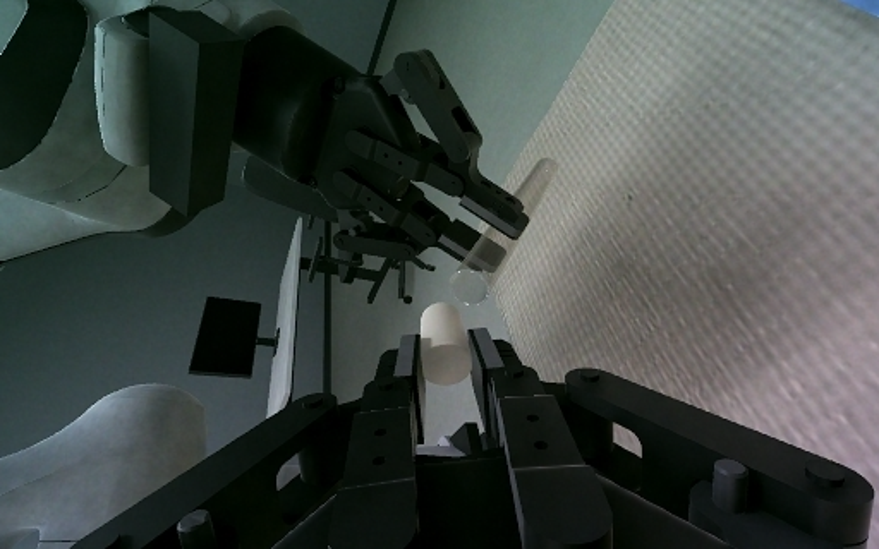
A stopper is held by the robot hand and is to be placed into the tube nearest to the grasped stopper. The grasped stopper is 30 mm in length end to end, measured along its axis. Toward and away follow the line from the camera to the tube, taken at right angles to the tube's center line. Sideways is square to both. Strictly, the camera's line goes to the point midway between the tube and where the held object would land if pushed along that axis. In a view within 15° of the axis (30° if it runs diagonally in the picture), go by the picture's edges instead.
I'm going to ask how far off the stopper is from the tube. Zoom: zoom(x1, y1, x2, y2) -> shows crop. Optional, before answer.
zoom(330, 190, 530, 390)
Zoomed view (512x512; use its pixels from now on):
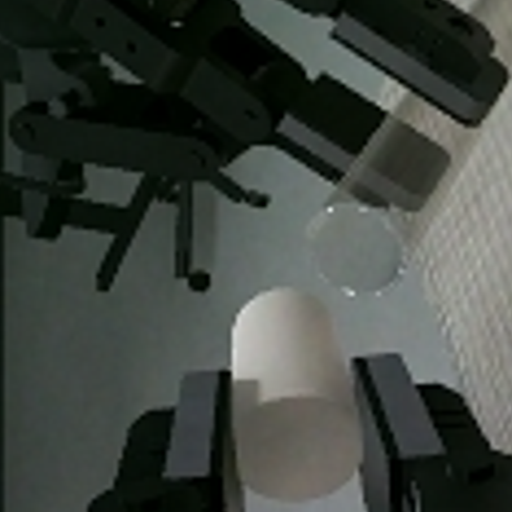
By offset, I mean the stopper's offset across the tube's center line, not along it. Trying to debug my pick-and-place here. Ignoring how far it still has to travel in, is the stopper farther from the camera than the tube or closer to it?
Closer
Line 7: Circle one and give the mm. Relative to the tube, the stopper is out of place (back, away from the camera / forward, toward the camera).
Forward, toward the camera, 5.0 mm
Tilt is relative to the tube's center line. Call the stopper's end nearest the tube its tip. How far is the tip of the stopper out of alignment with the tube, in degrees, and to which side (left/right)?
21 degrees, left
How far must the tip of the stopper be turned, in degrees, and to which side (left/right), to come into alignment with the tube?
21 degrees, right
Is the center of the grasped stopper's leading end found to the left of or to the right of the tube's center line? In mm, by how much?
Left, 2.9 mm
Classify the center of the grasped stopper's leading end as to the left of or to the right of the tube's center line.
Left
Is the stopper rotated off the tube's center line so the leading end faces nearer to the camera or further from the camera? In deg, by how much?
Further, 15°
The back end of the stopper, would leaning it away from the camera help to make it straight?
Yes
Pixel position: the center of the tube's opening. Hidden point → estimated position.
(354, 252)
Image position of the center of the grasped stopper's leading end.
(284, 328)
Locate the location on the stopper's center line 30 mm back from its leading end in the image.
(297, 452)
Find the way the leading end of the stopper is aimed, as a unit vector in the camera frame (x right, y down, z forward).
[-0.06, -0.47, 0.88]
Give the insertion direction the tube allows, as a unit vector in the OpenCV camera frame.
[0.38, -0.48, 0.79]
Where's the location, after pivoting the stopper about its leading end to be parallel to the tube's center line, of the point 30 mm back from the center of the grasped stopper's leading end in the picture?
(202, 449)
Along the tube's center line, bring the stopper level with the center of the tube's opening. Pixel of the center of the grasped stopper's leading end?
(353, 226)
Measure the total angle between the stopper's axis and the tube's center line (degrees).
26°
